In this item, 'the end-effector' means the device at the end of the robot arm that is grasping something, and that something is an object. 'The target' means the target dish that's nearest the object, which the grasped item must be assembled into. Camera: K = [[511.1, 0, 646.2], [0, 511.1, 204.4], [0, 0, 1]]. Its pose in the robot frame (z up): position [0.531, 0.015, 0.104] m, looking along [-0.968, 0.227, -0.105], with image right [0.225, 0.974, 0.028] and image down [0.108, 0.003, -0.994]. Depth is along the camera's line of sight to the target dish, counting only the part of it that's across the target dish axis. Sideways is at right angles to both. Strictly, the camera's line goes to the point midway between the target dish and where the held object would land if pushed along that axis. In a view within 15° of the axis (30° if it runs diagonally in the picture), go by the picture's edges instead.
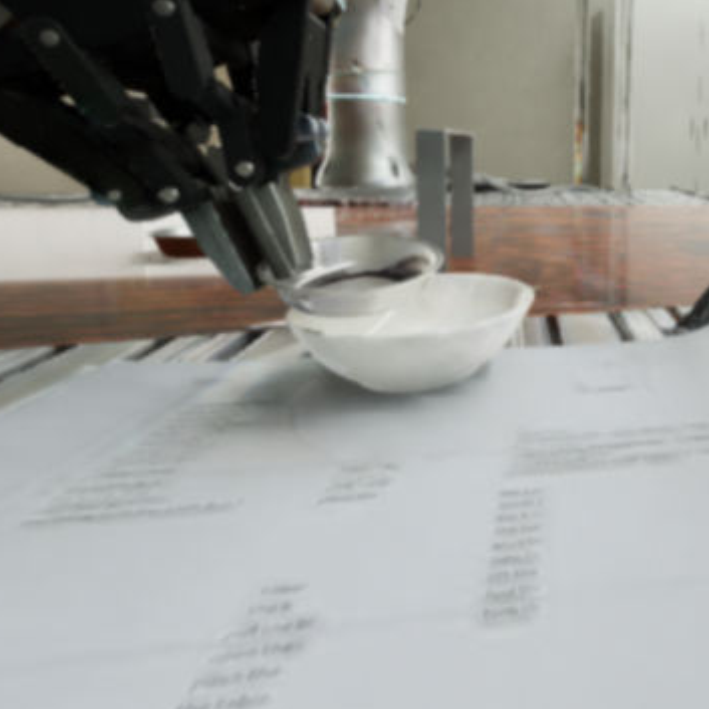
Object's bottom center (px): x=358, y=294
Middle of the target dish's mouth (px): x=420, y=299
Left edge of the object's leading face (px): x=289, y=299
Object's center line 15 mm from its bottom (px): x=357, y=260
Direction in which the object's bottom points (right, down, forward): [-0.12, 0.96, 0.25]
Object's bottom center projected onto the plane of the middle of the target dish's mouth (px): x=358, y=312
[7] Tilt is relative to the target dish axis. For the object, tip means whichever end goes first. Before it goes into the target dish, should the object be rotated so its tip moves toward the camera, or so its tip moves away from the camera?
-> It should be rotated so its tip moves toward the camera.
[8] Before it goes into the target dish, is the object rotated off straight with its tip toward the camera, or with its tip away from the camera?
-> It's rotated with its tip away from the camera.
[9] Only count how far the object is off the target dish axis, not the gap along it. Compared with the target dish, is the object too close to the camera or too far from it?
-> Too close
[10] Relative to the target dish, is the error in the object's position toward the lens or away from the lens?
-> Toward the lens
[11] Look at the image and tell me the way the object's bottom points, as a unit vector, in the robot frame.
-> [-0.16, -0.05, -0.99]
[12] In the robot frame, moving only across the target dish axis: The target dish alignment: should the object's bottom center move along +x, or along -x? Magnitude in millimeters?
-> Can't tell exactly from this view: somewhere between 22 mm -x and 11 mm -x. A closer look or another angle would help.
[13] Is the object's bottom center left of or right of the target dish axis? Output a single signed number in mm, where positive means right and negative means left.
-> -24
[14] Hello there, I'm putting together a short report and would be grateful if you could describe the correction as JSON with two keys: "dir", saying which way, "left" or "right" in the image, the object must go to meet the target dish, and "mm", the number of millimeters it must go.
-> {"dir": "right", "mm": 24}
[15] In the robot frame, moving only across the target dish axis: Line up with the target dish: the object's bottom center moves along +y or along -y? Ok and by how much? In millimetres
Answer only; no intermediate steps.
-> +y, 21 mm
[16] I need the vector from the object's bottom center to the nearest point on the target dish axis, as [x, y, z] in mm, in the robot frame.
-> [-16.2, 20.9, 0.0]
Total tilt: 10°
